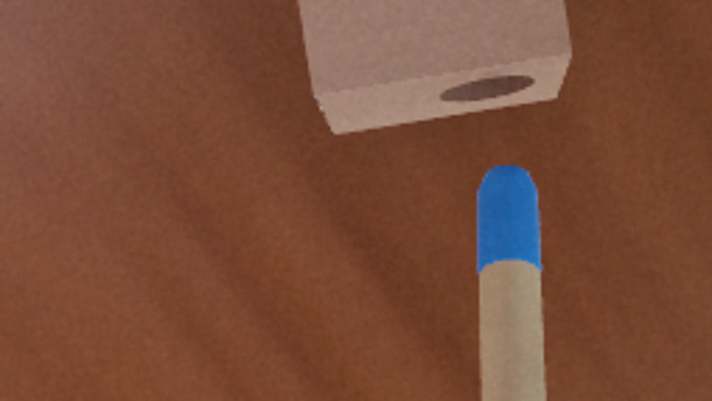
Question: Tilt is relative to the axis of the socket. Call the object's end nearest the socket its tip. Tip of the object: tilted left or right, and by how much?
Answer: Right by 6°

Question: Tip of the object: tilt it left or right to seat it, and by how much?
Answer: Left by 6°

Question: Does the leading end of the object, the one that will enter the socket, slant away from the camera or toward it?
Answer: away

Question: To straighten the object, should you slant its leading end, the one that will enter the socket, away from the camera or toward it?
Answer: toward

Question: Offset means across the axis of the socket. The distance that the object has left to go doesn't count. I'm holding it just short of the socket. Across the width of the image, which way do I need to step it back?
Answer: To the left.

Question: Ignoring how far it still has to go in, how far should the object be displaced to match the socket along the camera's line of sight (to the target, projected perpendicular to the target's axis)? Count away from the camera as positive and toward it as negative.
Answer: +9.4 mm

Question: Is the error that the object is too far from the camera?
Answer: No

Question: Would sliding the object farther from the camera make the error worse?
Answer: No
